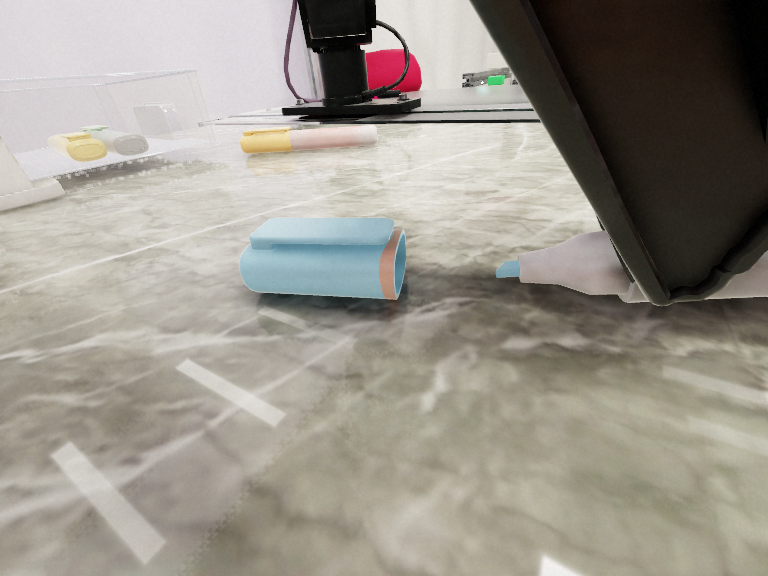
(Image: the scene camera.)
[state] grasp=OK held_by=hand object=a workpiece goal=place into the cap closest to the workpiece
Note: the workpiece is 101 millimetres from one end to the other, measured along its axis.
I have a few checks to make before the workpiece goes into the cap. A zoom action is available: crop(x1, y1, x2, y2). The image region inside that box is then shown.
crop(340, 170, 650, 480)
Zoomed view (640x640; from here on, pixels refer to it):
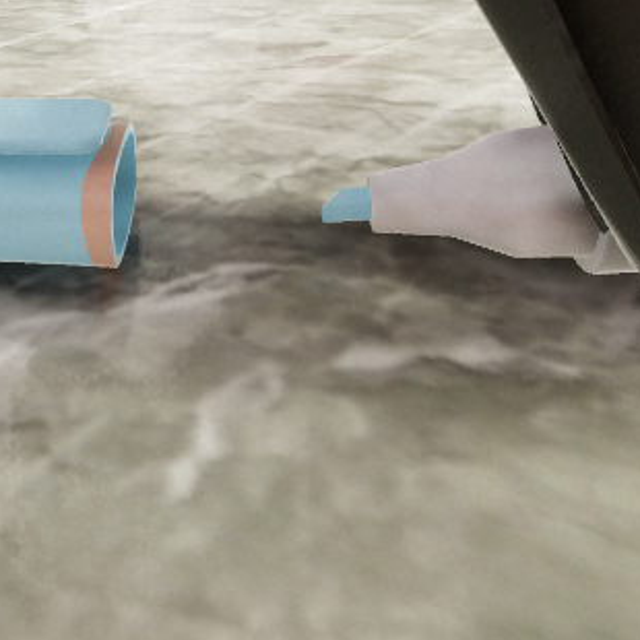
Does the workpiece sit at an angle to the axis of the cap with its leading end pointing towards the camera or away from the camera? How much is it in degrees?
away, 7 deg
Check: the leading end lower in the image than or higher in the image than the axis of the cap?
lower
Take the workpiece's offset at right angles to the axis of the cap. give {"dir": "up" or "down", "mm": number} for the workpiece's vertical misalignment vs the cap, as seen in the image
{"dir": "down", "mm": 2}
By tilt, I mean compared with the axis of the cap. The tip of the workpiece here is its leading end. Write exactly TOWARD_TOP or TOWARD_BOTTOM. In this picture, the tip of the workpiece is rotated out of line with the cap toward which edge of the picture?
TOWARD_BOTTOM
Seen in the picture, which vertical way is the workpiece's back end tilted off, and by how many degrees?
Up, 7°
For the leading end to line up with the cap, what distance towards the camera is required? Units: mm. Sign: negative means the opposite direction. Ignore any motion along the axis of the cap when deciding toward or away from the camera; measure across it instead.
2
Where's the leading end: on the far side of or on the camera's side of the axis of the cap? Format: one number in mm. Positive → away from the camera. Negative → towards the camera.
2
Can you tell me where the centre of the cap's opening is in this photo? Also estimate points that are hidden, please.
x=125, y=191
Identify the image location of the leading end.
x=321, y=209
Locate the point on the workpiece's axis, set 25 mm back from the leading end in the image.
x=543, y=193
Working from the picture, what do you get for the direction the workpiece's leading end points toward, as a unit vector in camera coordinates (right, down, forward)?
[-0.95, 0.06, 0.32]
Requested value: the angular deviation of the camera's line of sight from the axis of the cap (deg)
82 deg
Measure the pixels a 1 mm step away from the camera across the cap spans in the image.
1.1
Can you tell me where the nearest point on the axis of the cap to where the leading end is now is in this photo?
x=323, y=197
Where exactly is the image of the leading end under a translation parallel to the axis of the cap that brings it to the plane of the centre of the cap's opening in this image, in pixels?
x=126, y=203
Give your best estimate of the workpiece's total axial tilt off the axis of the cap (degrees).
10 deg
